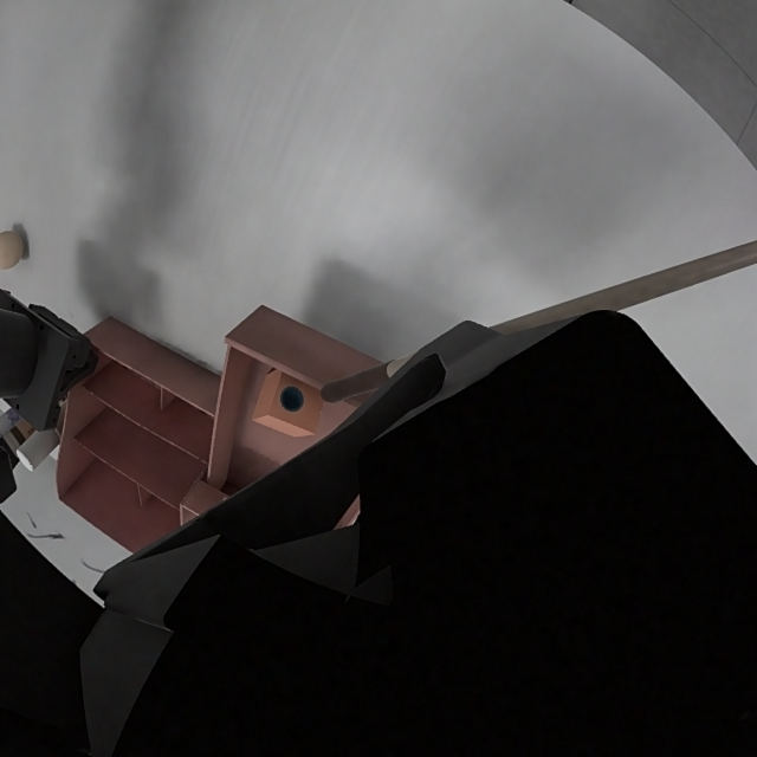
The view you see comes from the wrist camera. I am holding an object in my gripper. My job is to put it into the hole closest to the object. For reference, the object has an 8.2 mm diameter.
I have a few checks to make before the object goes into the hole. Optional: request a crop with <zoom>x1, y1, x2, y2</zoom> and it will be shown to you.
<zoom>210, 320, 370, 480</zoom>
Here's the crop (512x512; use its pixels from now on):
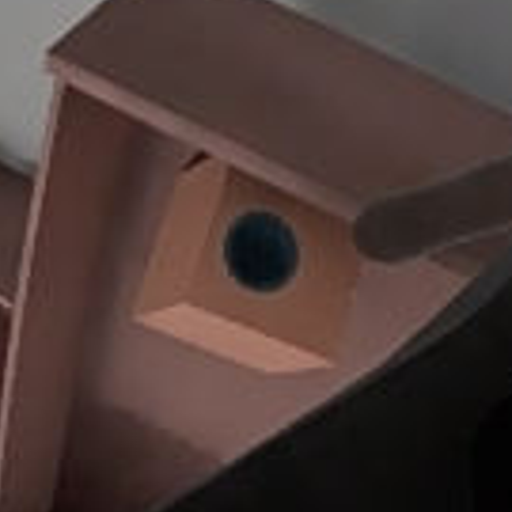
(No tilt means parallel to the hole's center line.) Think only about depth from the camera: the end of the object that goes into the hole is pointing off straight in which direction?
Away from the camera
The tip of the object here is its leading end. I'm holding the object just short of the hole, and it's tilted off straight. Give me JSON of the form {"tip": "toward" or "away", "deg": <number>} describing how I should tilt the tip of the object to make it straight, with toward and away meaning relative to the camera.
{"tip": "toward", "deg": 5}
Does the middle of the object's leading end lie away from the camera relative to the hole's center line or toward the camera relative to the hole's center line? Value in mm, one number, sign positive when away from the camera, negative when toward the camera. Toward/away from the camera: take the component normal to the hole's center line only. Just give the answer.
2.8
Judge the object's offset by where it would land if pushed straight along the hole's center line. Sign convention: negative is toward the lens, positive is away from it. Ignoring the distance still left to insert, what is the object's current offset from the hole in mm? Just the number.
2.8
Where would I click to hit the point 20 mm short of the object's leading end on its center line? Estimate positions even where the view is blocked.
(456, 208)
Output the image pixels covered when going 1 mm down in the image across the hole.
7.3
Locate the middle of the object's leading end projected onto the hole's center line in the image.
(352, 220)
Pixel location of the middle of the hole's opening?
(261, 252)
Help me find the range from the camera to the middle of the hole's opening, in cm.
16.7 cm
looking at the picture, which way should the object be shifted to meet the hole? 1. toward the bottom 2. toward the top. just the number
2
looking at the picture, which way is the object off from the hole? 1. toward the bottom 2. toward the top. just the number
1
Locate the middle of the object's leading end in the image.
(377, 235)
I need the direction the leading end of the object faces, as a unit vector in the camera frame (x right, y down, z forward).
[-0.53, 0.17, 0.83]
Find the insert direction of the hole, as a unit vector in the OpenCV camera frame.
[-0.60, 0.18, 0.78]
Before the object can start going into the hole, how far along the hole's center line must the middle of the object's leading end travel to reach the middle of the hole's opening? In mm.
26.6 mm
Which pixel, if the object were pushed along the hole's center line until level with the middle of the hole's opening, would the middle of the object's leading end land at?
(284, 264)
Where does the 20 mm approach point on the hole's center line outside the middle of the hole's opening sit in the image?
(327, 229)
